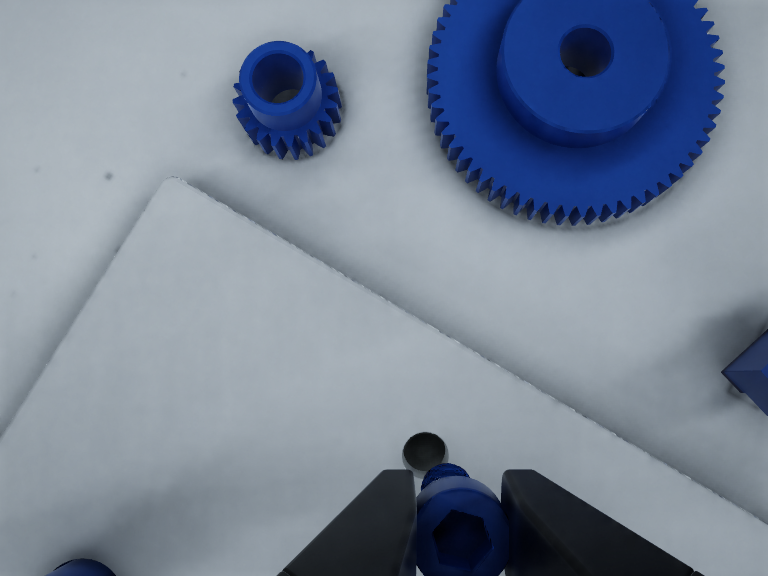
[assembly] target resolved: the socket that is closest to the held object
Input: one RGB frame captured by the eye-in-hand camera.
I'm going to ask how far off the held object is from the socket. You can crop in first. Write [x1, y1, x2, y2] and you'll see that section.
[370, 410, 510, 550]
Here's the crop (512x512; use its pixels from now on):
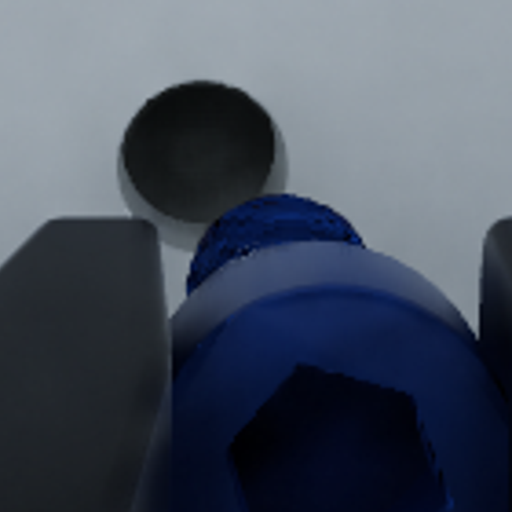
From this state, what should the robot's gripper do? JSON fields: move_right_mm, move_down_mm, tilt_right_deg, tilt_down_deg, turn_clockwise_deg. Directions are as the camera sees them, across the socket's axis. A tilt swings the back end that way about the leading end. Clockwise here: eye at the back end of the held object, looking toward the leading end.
{"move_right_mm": -2.9, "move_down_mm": -2.5, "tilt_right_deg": -1, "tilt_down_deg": -5, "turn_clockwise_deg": 0}
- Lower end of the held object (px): (280, 285)
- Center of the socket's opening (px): (202, 166)
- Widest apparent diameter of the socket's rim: 170 px
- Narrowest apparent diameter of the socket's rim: 166 px
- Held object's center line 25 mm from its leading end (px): (328, 444)
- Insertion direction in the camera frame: [0.04, 0.12, 0.99]
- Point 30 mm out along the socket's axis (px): (212, 226)
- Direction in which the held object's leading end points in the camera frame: [0.01, 0.02, 1.00]
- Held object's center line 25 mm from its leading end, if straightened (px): (309, 376)
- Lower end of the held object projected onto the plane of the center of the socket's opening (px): (256, 213)
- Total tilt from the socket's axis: 6°
